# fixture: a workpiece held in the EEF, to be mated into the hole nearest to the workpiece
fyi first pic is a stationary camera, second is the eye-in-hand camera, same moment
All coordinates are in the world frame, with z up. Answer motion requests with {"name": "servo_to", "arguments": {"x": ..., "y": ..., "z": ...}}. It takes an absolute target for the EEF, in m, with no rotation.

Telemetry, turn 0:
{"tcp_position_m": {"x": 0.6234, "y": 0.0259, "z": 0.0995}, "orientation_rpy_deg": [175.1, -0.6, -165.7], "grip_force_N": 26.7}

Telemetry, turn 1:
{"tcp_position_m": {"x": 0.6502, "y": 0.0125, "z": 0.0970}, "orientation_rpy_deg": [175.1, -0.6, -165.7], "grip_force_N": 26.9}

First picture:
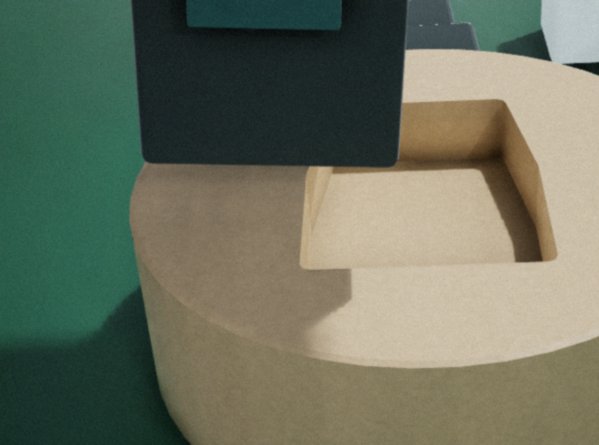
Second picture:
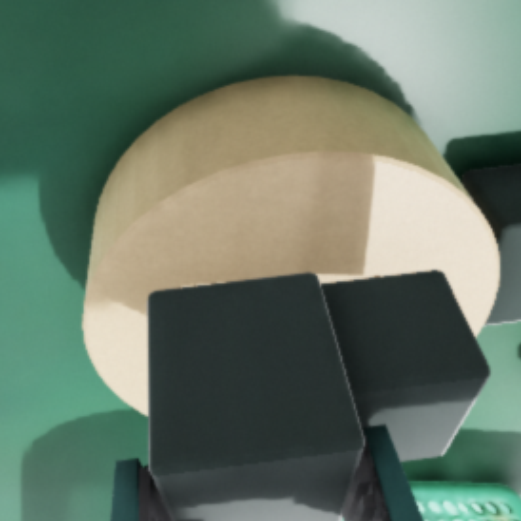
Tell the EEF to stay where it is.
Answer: {"name": "servo_to", "arguments": {"x": 0.6502, "y": 0.0125, "z": 0.0970}}
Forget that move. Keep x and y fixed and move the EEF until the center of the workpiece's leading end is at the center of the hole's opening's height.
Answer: {"name": "servo_to", "arguments": {"x": 0.6502, "y": 0.0125, "z": 0.0722}}
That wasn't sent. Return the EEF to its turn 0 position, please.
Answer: {"name": "servo_to", "arguments": {"x": 0.6234, "y": 0.0259, "z": 0.0995}}
